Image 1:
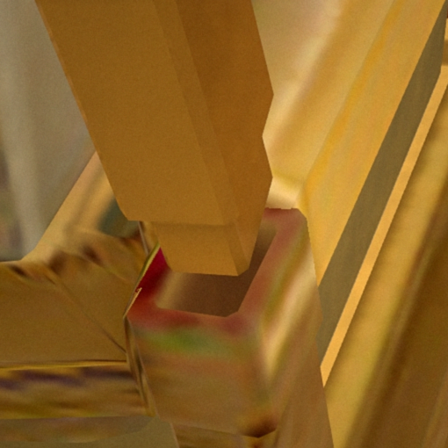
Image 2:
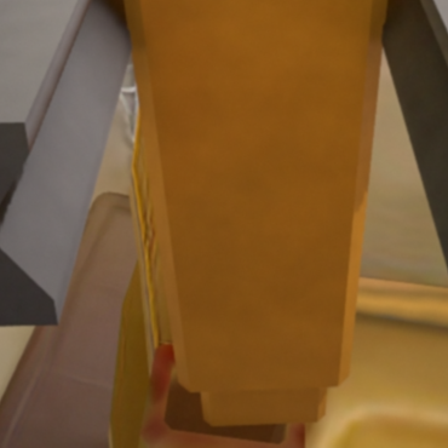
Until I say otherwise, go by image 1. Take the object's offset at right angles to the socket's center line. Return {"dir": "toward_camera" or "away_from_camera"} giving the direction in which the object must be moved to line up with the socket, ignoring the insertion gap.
{"dir": "toward_camera"}

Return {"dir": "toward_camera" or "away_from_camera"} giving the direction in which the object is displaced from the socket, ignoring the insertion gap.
{"dir": "away_from_camera"}

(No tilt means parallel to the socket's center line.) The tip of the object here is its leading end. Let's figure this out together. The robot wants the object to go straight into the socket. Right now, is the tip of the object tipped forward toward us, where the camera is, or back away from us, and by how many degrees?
Back away from us, 9 degrees.

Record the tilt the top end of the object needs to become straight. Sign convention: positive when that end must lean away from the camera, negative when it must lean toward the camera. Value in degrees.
9°

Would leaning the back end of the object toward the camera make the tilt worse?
Yes

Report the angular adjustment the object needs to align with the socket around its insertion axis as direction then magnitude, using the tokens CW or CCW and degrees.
CW 6

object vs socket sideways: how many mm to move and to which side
2.5 mm, left

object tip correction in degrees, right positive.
-4

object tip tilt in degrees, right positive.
4

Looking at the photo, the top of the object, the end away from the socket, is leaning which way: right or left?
left
